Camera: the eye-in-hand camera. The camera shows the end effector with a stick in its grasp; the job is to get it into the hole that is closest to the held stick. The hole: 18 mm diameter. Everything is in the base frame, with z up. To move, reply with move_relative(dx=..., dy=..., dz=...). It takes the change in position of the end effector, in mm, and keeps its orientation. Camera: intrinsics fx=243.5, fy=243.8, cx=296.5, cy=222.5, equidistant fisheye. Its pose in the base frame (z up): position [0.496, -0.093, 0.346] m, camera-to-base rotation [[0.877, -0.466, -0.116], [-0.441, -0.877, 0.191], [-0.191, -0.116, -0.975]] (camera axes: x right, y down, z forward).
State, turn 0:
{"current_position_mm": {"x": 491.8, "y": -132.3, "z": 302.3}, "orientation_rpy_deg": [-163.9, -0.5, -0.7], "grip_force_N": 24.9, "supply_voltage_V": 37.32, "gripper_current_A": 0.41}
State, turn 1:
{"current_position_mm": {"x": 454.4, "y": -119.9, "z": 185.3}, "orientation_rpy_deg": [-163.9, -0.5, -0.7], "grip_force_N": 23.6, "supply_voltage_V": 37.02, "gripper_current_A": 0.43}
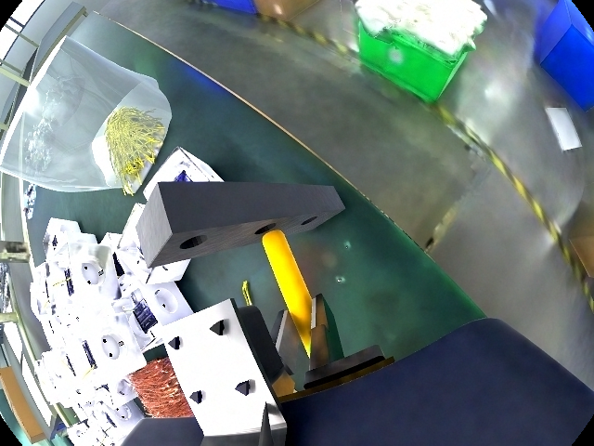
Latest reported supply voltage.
37.02 V
